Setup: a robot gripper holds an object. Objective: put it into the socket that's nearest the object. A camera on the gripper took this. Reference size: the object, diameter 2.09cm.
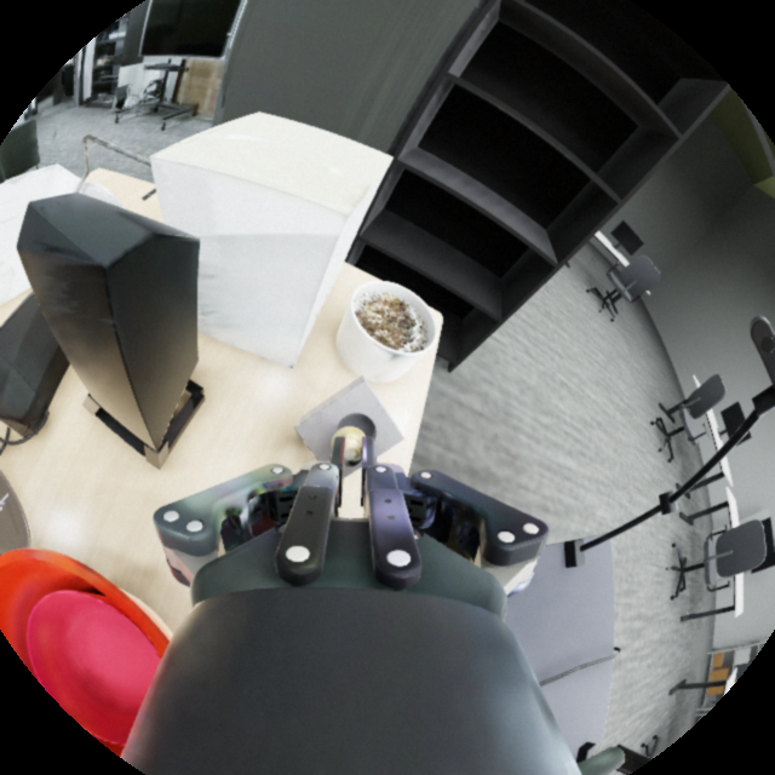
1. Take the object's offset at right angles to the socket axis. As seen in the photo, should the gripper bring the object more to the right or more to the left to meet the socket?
It should bring it more to the right.

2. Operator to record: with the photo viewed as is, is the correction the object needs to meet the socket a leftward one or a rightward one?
Rightward

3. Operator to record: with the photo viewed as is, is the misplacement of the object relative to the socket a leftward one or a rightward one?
Leftward

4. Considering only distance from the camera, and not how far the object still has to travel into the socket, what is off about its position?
It is too far from the camera

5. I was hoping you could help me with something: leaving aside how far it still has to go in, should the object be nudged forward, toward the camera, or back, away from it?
forward

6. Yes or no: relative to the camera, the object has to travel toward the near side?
Yes
